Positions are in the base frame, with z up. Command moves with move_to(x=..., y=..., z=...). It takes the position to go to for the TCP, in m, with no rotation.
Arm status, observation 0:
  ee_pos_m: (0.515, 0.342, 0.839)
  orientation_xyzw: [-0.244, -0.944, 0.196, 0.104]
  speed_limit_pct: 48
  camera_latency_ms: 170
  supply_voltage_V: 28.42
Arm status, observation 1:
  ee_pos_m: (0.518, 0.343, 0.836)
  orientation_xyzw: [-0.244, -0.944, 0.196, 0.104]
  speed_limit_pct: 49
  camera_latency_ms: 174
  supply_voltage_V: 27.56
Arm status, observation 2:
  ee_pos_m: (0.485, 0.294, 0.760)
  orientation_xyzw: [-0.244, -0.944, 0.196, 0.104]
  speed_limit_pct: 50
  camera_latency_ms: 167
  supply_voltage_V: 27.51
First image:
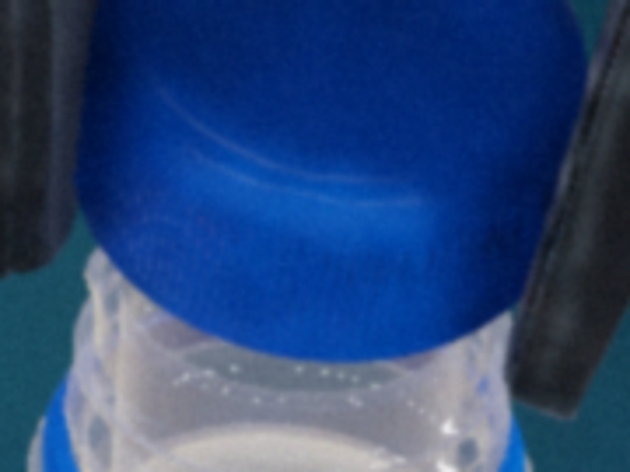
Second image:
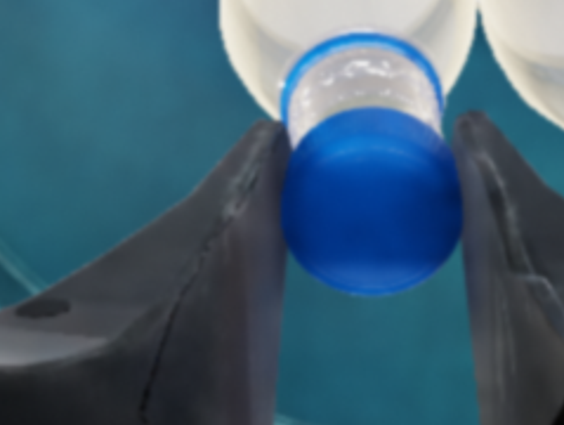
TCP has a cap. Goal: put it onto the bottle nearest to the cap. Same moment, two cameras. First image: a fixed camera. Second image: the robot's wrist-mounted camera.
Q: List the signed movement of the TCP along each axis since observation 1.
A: (-0.033, -0.049, -0.076)
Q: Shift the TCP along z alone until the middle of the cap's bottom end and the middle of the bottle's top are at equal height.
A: move_to(x=0.485, y=0.294, z=0.756)
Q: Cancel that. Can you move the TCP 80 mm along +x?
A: move_to(x=0.565, y=0.294, z=0.760)
